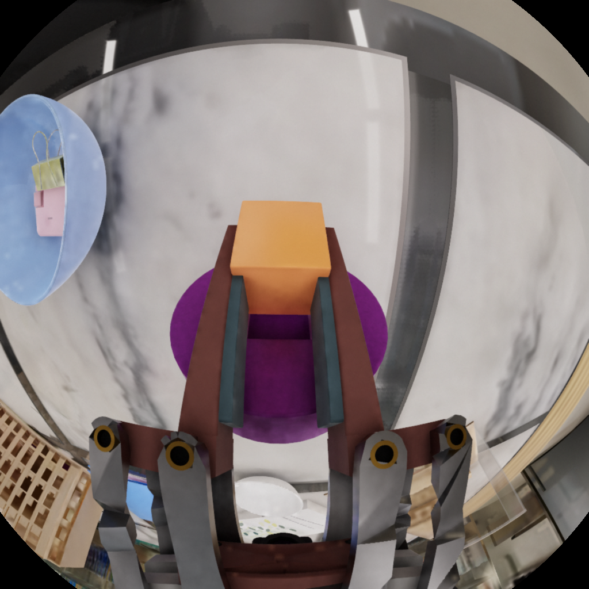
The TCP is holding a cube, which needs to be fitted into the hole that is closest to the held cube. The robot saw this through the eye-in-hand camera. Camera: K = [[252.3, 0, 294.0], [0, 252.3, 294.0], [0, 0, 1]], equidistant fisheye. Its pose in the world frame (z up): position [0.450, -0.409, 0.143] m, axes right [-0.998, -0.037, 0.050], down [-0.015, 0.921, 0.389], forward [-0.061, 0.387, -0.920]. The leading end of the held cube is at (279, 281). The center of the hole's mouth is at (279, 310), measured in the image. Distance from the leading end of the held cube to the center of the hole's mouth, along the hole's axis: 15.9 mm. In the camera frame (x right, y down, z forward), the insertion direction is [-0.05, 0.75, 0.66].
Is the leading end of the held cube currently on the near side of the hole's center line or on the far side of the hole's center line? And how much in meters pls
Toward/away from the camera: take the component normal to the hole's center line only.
0.0001 m to the far side
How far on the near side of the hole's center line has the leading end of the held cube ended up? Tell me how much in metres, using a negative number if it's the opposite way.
-0.0001
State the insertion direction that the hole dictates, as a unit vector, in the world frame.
[0.00, 0.95, -0.32]
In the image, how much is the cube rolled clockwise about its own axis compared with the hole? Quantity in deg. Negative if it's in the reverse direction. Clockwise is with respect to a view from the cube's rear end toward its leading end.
0
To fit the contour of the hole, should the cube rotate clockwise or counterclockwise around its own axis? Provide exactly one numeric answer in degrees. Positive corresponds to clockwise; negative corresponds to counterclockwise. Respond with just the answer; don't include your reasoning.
0
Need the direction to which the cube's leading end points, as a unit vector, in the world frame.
[0.01, 0.82, -0.57]
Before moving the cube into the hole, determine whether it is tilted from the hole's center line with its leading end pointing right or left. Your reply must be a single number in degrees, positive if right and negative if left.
0
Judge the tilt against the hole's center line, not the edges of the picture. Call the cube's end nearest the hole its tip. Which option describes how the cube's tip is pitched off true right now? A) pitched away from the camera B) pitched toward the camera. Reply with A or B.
A
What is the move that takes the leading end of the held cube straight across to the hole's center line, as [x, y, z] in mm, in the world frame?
[0.1, 0.0, 0.1]
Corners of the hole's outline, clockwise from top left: (248, 286), (310, 287), (316, 339), (240, 338)
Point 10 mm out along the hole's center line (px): (279, 292)
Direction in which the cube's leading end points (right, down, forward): [-0.06, 0.54, 0.84]
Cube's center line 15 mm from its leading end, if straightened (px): (280, 247)
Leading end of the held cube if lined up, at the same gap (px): (279, 281)
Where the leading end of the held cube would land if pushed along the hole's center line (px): (279, 310)
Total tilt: 16°
